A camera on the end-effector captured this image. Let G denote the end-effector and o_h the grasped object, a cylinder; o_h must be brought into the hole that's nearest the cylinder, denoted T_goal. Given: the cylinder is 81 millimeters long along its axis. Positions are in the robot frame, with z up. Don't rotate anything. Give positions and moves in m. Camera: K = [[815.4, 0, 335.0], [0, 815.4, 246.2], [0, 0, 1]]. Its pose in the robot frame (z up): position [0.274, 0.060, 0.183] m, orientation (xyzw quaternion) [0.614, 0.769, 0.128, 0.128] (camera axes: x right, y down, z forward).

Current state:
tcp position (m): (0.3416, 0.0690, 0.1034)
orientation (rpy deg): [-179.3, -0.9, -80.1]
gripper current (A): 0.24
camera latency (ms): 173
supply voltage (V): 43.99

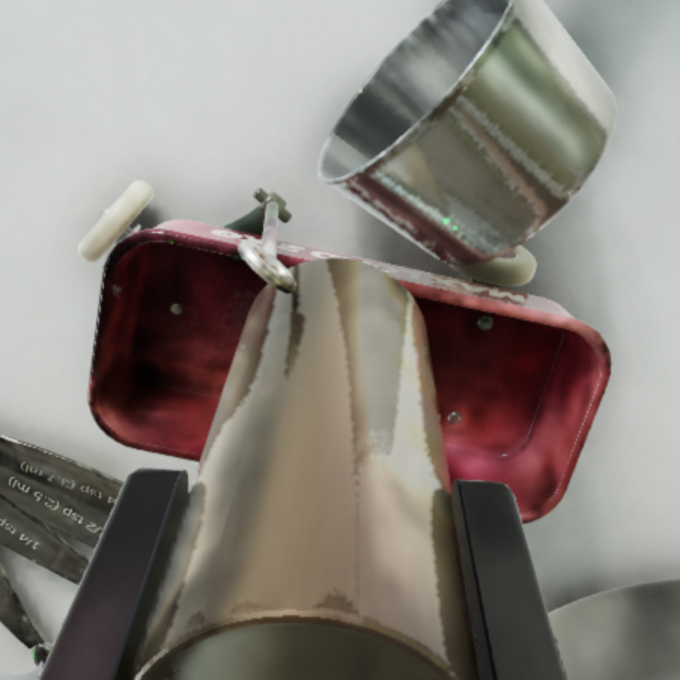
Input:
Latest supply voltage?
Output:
43.99 V
